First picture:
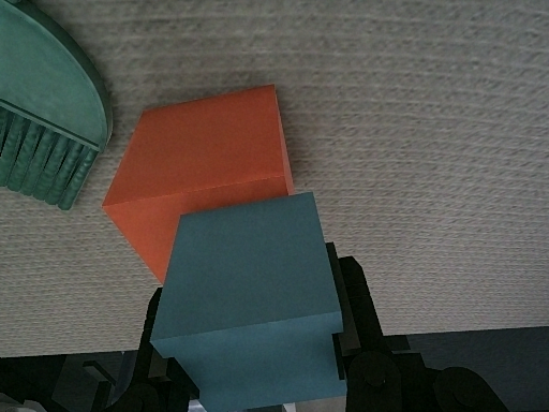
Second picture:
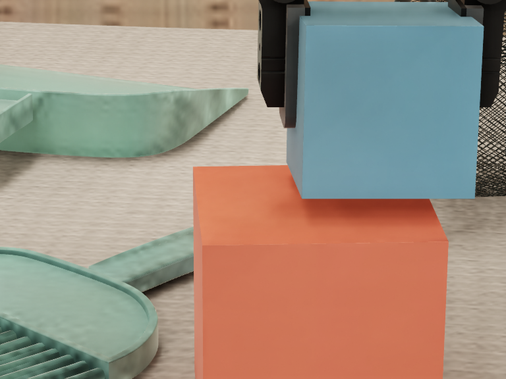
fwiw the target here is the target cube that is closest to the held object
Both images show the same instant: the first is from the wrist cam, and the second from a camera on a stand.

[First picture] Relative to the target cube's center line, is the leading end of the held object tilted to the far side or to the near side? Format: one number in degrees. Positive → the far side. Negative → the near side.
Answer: 6
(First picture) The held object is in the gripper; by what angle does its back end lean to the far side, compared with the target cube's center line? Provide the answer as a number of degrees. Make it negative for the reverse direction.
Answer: -6
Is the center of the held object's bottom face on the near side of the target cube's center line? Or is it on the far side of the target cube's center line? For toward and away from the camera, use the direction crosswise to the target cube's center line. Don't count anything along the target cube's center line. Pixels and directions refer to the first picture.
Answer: near side
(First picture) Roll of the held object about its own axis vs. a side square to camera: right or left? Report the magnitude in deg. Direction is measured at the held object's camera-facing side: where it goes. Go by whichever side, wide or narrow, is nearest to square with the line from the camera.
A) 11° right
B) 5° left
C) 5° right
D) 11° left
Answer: D
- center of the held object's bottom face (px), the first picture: x=260, y=249
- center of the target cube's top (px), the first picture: x=218, y=248
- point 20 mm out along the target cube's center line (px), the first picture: x=214, y=288
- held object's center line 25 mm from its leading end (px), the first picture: x=261, y=300
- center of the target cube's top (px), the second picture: x=314, y=201
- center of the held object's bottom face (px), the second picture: x=377, y=179
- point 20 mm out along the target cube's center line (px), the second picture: x=315, y=137
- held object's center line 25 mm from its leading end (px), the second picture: x=379, y=97
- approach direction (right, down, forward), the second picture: [-0.01, 0.95, 0.33]
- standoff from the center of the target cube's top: 5.7 mm
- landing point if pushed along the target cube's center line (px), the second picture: x=376, y=197
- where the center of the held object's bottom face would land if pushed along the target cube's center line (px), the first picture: x=259, y=238
